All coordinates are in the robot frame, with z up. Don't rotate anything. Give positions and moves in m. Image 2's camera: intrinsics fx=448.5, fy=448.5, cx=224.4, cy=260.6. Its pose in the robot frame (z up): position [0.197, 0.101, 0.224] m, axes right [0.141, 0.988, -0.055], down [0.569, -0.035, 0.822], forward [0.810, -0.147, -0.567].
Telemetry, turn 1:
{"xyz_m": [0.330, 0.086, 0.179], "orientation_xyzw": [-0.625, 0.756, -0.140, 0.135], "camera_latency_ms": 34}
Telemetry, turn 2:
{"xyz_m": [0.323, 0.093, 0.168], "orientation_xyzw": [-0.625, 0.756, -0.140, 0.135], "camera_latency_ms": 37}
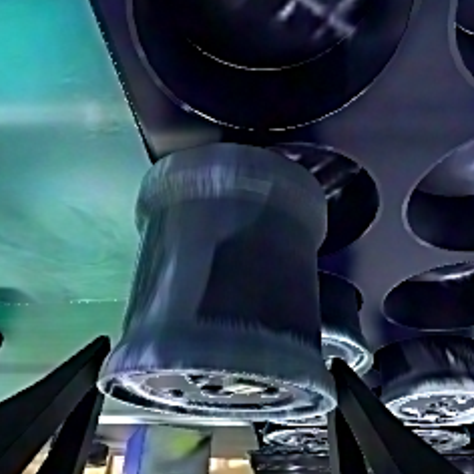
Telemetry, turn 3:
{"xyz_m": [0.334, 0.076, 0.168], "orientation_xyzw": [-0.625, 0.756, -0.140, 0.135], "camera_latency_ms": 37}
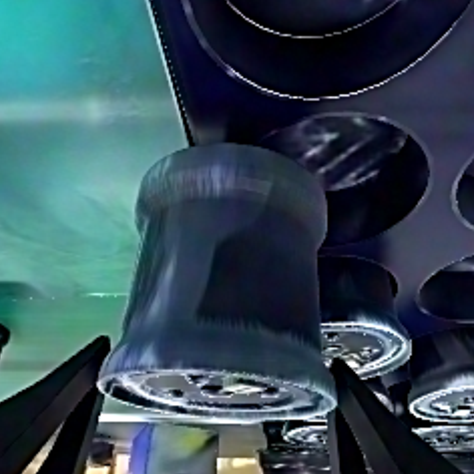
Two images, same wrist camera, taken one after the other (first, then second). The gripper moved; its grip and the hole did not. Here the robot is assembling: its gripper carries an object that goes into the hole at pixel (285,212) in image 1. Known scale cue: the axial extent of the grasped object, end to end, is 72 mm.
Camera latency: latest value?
37 ms
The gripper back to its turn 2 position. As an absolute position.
[0.323, 0.093, 0.168]
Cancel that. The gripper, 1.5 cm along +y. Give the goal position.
[0.334, 0.091, 0.168]
